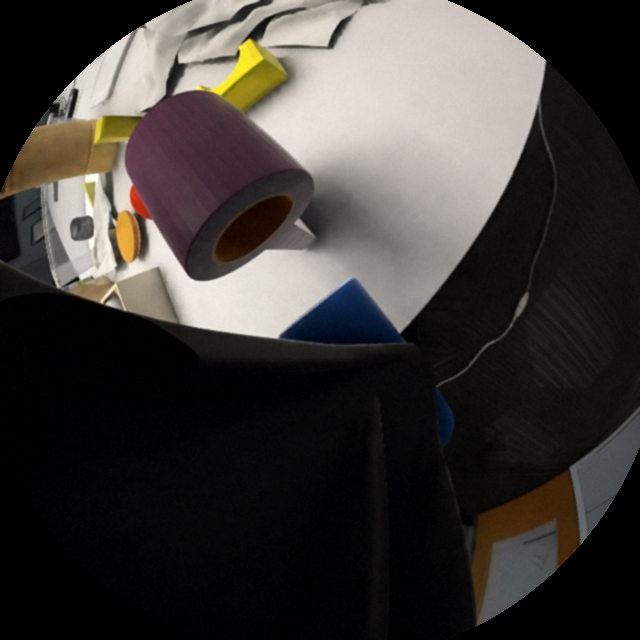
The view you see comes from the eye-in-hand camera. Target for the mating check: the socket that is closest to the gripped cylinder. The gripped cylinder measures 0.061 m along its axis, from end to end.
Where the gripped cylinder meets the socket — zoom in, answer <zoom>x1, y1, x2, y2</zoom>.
<zoom>100, 110, 370, 380</zoom>
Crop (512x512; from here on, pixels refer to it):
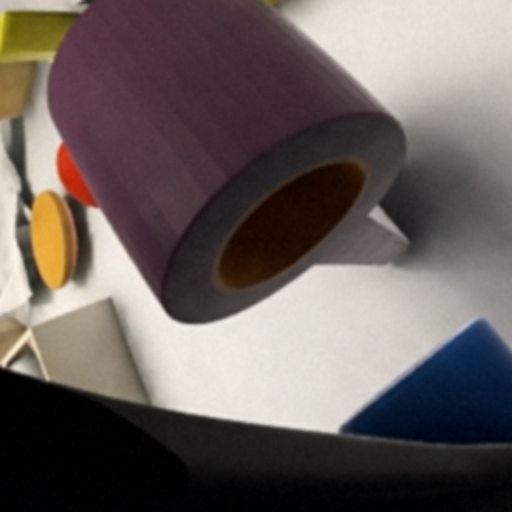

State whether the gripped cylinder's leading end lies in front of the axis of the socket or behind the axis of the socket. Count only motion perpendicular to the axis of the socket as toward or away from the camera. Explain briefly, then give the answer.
Leading end at (406, 370), socket at (293, 229)
Gap along the axis ≈ 31.2 mm
Pushed straight in, it lands at (287, 225)
Its miss has a component of 6.7 px toward the viewer
Scale that way ≈ 2.2 px/mm
Offset = 6.7 / 2.2 = 3.0 mm
So: in front

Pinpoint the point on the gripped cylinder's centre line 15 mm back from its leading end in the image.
(465, 443)

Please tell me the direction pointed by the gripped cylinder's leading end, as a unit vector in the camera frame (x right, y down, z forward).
[-0.63, -0.77, -0.09]

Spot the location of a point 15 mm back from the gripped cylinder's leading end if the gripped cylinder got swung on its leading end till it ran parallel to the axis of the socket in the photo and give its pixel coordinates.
(465, 443)

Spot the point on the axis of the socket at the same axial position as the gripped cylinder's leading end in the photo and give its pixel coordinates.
(407, 369)
